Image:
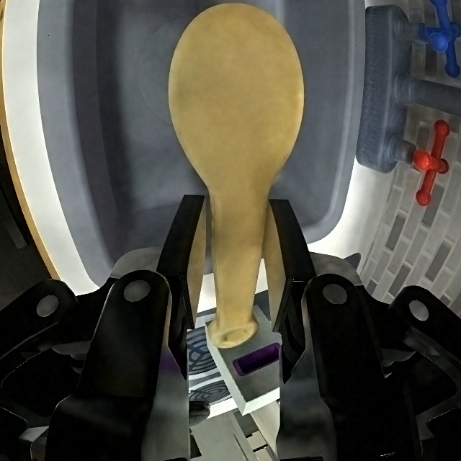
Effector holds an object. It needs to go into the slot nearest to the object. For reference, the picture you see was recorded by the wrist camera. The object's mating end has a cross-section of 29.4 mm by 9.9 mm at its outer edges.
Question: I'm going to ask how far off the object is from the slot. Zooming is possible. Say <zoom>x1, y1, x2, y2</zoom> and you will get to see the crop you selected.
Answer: <zoom>30, 170, 310, 450</zoom>
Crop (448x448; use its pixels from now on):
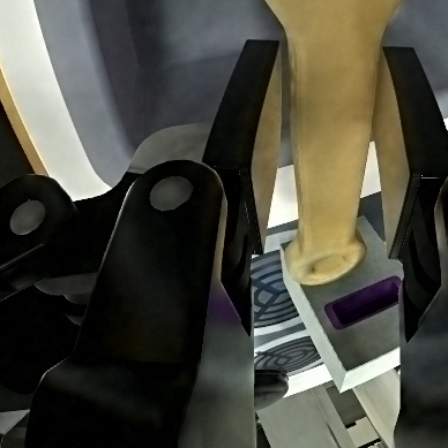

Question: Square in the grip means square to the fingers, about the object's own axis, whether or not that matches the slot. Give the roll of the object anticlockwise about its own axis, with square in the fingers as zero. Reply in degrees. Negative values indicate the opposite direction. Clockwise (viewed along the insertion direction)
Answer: 18

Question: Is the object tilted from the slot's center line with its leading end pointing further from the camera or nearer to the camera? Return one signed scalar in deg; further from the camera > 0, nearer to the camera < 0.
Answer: 2

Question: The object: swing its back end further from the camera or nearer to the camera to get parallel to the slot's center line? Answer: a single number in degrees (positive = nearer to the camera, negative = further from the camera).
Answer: -2

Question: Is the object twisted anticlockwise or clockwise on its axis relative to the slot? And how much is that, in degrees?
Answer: 7° clockwise
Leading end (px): (324, 274)
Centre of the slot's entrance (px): (368, 301)
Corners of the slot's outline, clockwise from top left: (330, 304), (391, 278), (405, 297), (342, 326)
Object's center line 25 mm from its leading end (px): (326, 239)
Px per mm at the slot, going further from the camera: 1.9
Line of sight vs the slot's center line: 27°
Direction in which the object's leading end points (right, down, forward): [-0.01, 0.83, 0.56]
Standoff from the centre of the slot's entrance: 22.3 mm
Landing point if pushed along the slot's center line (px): (323, 299)
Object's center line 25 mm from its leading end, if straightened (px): (326, 237)
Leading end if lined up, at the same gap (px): (374, 277)
